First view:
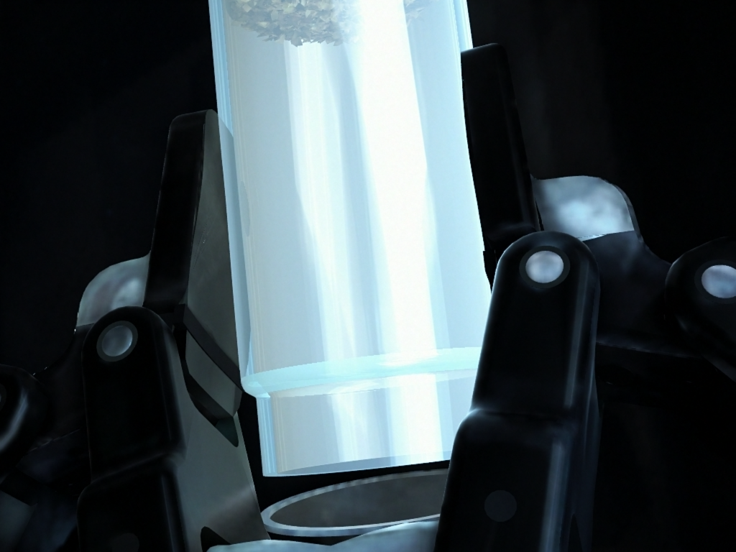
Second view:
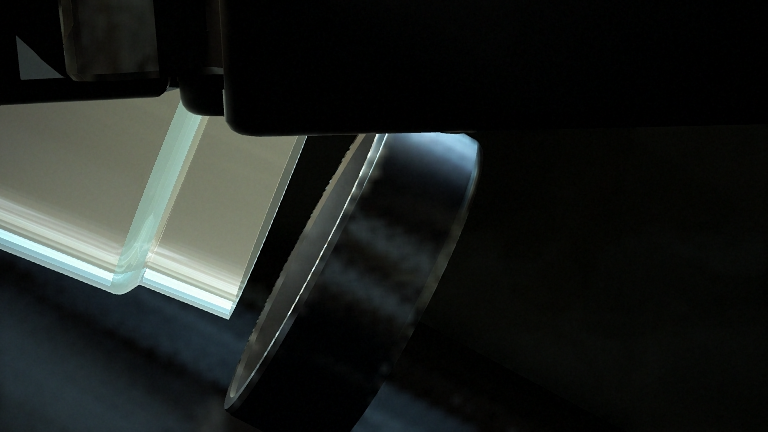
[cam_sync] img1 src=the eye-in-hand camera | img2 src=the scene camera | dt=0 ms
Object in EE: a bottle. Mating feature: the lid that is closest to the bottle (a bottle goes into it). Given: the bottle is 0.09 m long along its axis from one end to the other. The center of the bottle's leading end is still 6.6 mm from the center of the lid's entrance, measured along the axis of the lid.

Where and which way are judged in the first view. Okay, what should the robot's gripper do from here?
Swing the bottle's rear end 6° closer to the camera, pivoting on its leading end. Move the bottle 7 mm farther from the camera. Then slide it straight in.
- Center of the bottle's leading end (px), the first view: [388, 461]
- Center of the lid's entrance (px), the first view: [393, 496]
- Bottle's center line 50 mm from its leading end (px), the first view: [352, 151]
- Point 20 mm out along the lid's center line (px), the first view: [375, 373]
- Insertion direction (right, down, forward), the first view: [0.14, 0.99, -0.07]
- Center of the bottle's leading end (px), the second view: [286, 176]
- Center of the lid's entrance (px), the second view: [306, 252]
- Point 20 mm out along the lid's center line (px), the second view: [163, 176]
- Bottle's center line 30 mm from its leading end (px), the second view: [60, 83]
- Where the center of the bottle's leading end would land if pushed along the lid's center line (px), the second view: [333, 200]
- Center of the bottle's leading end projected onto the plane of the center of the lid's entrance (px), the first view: [394, 504]
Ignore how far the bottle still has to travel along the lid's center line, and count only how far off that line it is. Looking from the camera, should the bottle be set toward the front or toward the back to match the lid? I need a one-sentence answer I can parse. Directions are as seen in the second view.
It should be set toward the front.
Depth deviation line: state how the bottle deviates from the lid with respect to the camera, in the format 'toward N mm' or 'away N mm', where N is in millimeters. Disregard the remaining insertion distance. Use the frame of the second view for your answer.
away 1 mm
